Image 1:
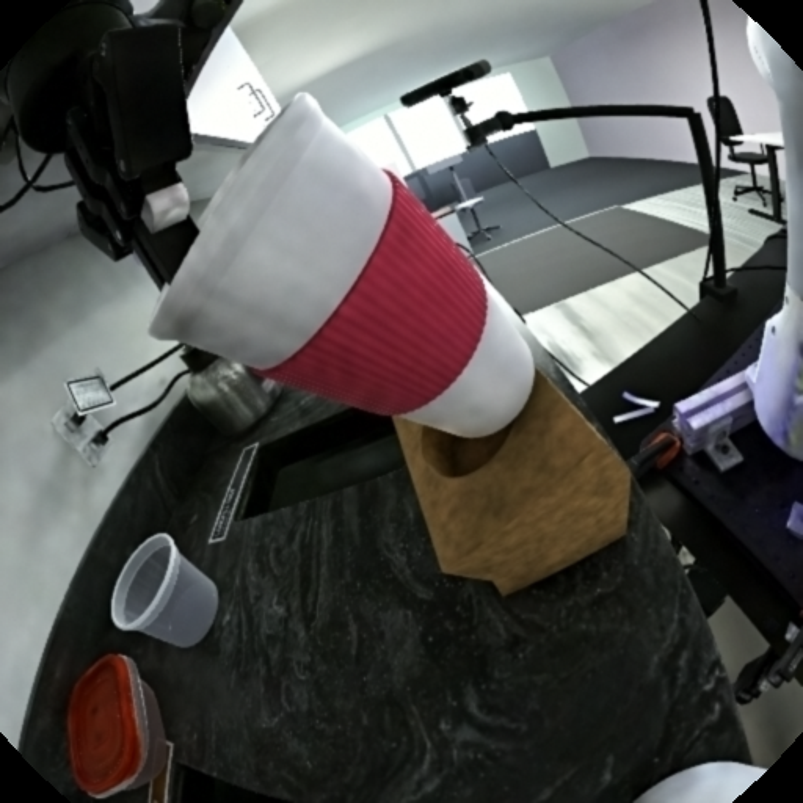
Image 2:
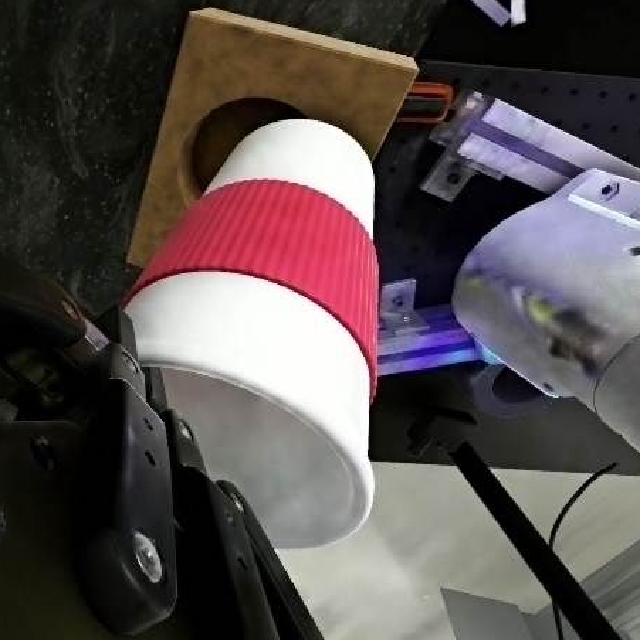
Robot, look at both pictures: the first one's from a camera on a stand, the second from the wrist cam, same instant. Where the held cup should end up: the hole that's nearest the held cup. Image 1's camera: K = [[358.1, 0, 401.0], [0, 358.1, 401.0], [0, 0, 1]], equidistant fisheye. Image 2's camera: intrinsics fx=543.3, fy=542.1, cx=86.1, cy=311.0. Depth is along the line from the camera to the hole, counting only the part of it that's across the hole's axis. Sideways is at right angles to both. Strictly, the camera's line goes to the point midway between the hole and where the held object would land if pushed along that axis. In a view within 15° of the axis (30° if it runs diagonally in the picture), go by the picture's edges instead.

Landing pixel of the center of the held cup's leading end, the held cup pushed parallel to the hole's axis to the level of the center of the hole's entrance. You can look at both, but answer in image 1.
(488, 387)
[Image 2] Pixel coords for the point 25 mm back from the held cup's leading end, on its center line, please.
(284, 213)
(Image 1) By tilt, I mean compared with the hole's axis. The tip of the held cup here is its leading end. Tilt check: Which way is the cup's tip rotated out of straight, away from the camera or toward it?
The tip is rotated 13° away from the camera.
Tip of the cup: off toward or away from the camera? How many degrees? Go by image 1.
Away, 13°
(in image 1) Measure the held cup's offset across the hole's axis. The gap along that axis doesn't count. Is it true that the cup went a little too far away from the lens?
No
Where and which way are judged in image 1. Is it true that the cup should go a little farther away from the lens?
Yes
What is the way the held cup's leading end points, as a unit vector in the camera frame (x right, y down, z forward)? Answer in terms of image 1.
[0.65, 0.31, 0.69]
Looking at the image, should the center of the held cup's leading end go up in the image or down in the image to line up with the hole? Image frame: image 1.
down
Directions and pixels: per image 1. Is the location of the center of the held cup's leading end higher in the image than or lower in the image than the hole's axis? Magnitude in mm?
22.7 mm higher
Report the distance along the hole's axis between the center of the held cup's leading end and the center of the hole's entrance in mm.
7.7 mm
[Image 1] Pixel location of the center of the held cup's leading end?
(480, 380)
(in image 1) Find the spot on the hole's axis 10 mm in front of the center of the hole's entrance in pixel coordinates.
(454, 410)
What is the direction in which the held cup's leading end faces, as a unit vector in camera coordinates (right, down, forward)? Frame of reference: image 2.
[0.42, -0.66, 0.63]
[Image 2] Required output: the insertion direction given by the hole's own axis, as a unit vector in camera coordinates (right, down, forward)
[0.41, -0.48, 0.78]
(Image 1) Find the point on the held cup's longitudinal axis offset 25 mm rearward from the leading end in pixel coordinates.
(456, 363)
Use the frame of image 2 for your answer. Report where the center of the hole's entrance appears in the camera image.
(249, 174)
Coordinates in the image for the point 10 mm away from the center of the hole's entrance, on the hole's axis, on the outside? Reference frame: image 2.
(245, 180)
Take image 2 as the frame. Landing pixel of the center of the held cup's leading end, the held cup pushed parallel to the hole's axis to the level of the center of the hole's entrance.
(296, 180)
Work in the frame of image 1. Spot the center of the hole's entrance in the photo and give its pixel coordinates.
(465, 417)
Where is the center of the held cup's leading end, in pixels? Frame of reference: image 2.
(294, 185)
